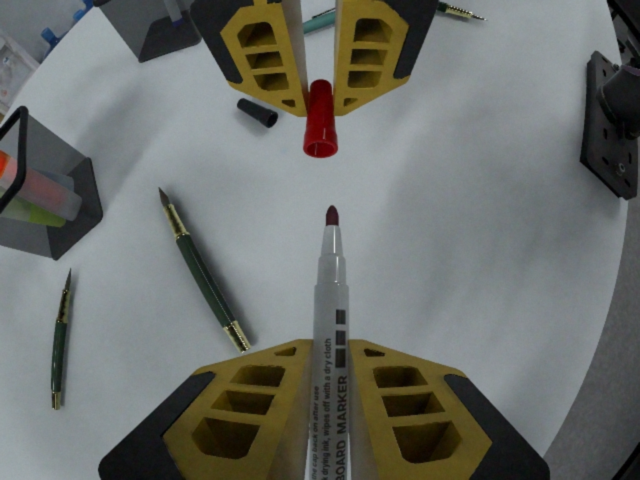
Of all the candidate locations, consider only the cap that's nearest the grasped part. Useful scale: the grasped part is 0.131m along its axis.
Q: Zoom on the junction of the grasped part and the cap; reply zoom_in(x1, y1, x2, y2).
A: zoom_in(240, 110, 430, 300)
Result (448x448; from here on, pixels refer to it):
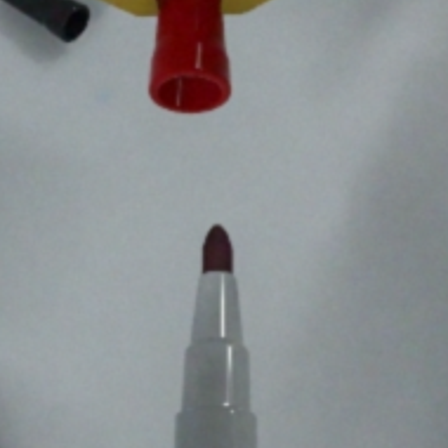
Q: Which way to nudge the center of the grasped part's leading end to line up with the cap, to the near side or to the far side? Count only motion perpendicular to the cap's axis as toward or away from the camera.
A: Far side
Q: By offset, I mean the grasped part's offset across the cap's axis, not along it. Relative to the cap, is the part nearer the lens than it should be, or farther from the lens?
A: Nearer
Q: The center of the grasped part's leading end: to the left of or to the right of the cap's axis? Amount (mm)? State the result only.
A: Right, 4 mm
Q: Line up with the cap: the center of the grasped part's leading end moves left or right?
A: Left
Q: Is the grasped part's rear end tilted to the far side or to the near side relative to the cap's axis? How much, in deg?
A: Near side, 5.6°
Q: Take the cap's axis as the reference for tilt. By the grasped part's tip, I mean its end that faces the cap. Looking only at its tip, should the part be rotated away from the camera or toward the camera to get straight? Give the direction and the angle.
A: Toward the camera, 5.6°
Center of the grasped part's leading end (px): [217, 225]
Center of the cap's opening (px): [189, 93]
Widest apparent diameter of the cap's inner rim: 62 px
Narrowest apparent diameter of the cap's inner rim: 32 px
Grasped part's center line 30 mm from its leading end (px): [215, 422]
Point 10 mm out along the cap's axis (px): [189, 146]
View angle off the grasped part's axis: 63.1°
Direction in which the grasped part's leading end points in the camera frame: [0.02, -0.94, 0.35]
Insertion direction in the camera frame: [0.01, -0.97, 0.25]
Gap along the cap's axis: 25 mm
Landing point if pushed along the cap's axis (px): [216, 87]
